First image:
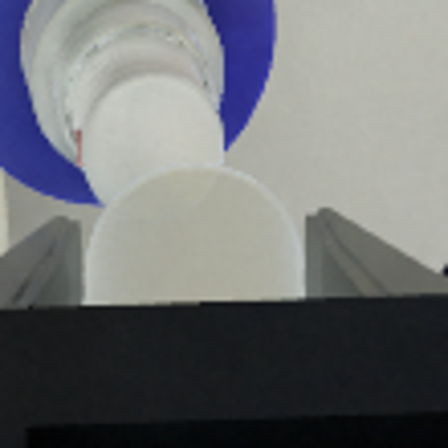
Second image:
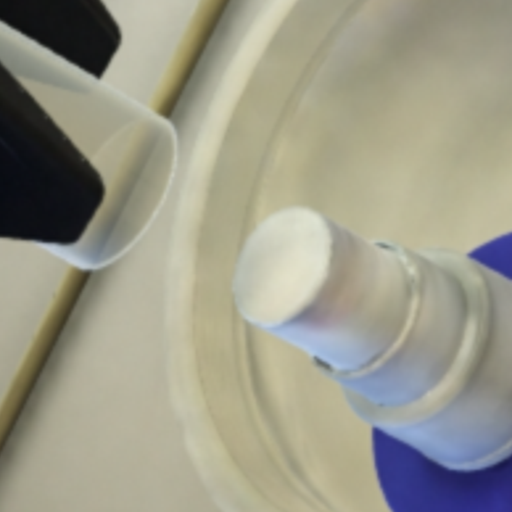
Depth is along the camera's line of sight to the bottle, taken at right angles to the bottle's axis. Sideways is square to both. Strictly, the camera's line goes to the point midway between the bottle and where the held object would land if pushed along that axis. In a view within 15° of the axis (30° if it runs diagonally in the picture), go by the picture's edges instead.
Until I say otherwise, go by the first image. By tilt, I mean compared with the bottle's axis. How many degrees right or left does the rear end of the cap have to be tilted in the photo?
10° right.
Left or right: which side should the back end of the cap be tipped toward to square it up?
Right
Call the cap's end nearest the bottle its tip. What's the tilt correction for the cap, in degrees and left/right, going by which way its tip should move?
10° left
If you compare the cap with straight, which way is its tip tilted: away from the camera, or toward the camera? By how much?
Toward the camera, 4 degrees
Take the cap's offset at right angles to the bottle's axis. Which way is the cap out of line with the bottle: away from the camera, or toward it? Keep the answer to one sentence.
It is out of line away from the camera.
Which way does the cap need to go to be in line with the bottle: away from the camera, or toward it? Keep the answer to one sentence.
It needs to go toward the camera.
